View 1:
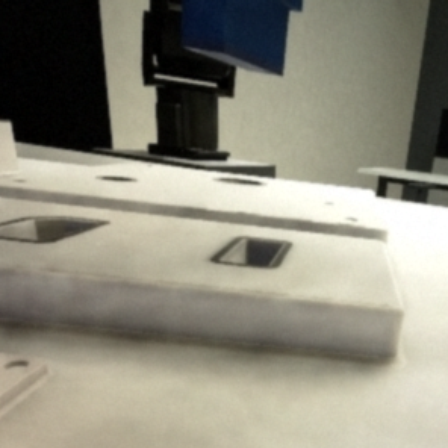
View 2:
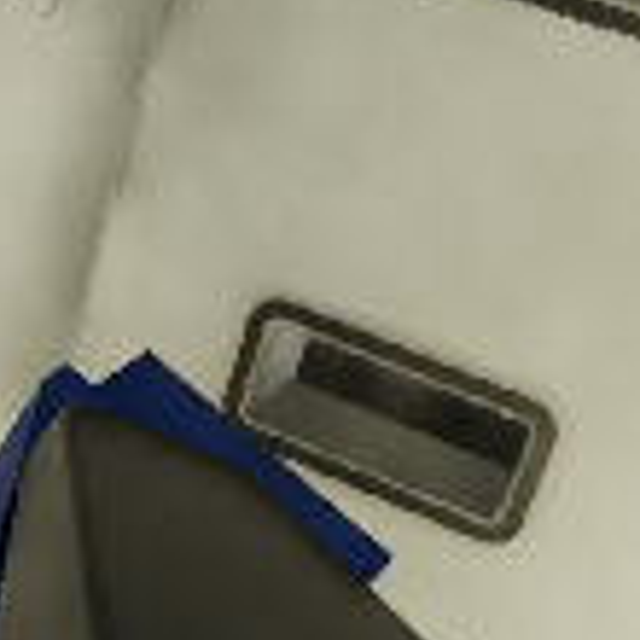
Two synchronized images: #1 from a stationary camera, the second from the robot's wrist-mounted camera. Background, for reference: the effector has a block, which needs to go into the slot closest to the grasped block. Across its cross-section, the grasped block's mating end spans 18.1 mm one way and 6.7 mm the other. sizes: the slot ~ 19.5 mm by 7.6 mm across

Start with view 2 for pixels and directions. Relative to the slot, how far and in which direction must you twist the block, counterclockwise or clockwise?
Twist it 18.4° counterclockwise.

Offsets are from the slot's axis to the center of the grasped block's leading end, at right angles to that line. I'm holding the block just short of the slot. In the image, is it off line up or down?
up

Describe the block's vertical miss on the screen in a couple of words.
Too far up

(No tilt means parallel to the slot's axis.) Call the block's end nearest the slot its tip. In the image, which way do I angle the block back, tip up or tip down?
Tip down
